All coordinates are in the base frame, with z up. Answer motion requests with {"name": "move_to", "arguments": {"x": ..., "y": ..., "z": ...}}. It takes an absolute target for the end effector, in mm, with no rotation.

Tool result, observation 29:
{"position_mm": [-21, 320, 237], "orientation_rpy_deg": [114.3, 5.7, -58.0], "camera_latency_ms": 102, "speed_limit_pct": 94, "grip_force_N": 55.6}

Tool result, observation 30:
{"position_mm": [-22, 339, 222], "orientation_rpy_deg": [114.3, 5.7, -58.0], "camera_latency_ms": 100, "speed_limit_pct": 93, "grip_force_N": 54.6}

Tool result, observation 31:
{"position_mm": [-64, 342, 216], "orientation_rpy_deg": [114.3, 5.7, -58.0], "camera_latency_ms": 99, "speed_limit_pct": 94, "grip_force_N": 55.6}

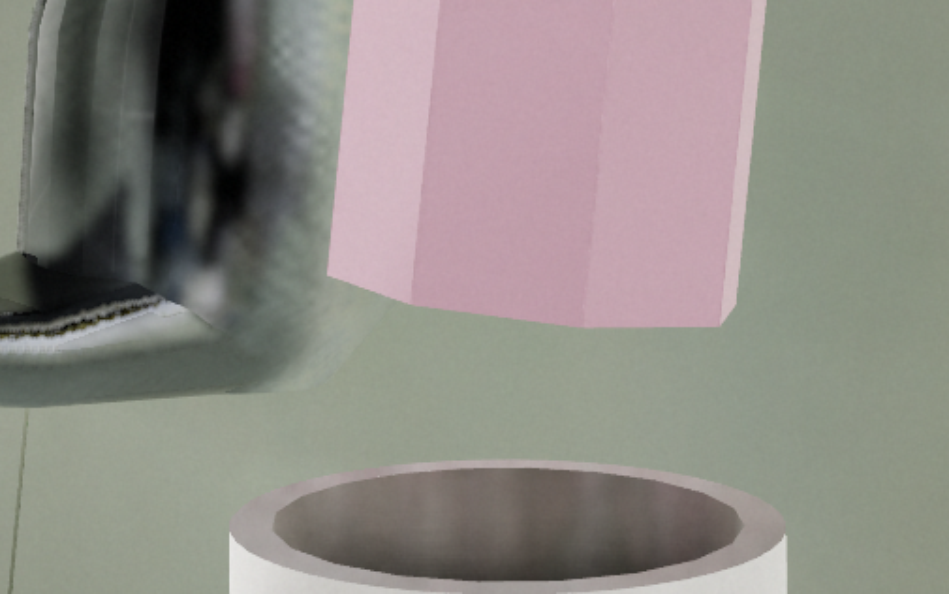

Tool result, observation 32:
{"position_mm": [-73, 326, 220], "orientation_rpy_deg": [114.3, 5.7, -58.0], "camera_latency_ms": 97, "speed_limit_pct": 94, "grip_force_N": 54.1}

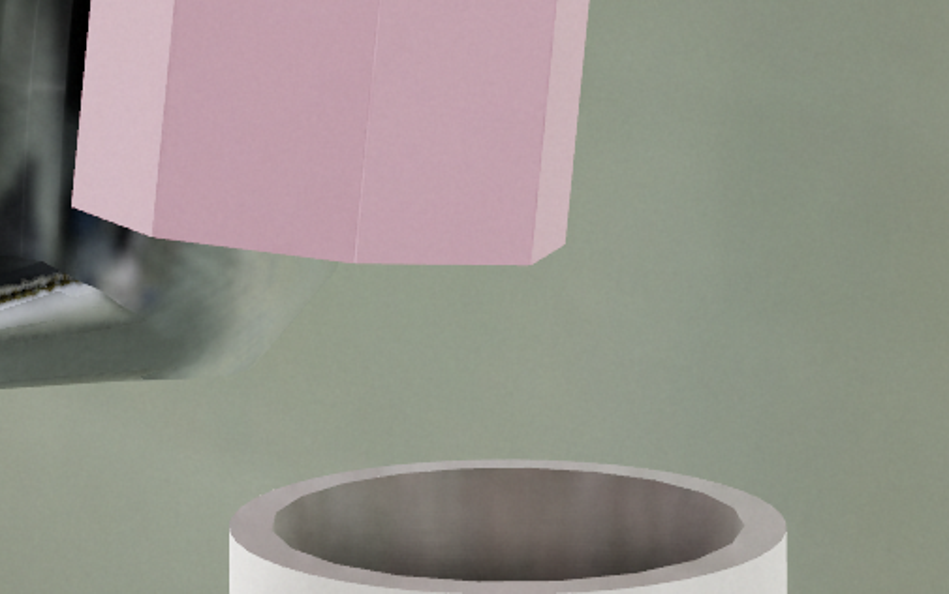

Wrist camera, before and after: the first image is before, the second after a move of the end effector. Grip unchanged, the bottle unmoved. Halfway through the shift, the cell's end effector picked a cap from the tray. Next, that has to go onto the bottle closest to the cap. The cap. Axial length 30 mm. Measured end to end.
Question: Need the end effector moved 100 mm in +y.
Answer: {"name": "move_to", "arguments": {"x": -73, "y": 426, "z": 220}}
